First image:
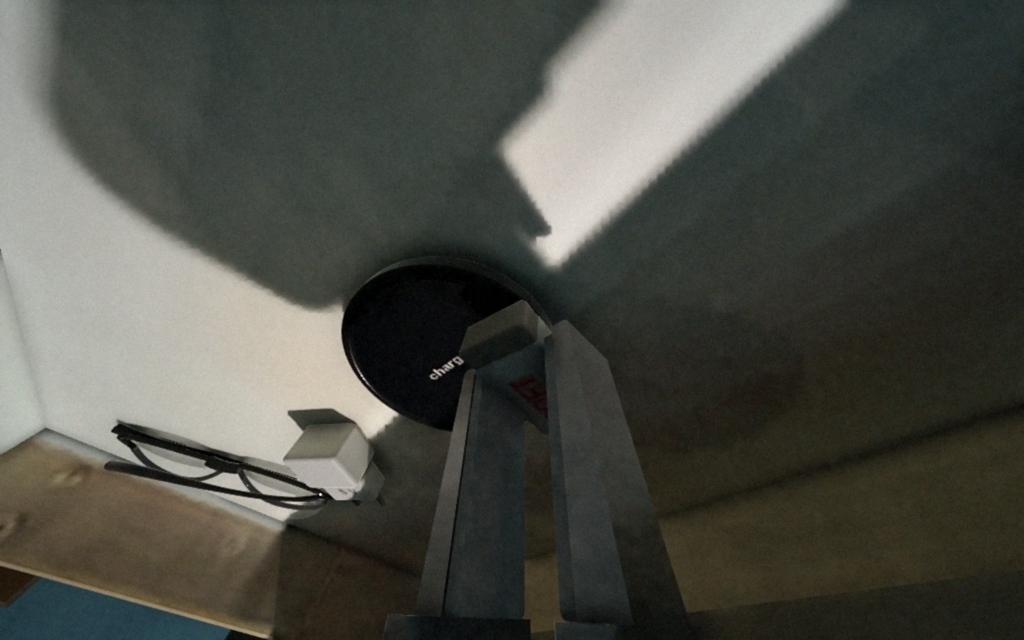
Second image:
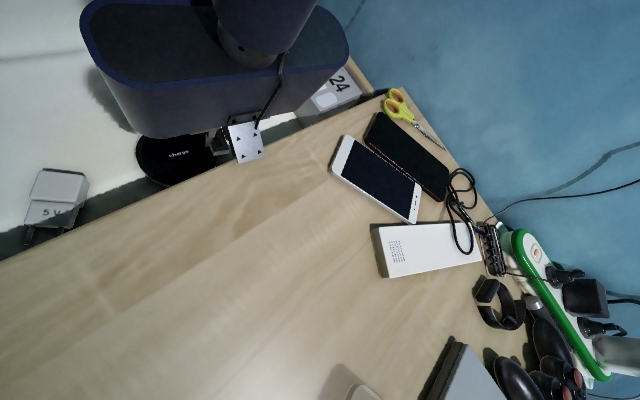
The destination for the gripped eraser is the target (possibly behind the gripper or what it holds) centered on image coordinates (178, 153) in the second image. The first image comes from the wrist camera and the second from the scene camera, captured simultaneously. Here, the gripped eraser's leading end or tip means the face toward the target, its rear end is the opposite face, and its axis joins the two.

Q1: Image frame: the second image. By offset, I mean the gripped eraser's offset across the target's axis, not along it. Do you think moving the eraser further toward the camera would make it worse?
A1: No
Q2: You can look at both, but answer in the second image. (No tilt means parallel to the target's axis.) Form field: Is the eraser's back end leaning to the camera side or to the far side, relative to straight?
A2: The back end leans 3° to the camera side.
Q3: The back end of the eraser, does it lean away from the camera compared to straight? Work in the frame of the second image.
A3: No
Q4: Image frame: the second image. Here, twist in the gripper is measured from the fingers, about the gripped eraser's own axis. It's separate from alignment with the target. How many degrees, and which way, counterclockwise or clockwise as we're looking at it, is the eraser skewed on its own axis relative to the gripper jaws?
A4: 3 degrees clockwise
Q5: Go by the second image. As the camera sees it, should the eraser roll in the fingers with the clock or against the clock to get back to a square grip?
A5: against the clock
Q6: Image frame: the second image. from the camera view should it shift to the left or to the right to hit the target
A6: to the left
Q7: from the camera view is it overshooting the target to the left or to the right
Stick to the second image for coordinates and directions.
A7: to the right
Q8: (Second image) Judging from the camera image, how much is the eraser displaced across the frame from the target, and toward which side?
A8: 39.7 mm toward the right
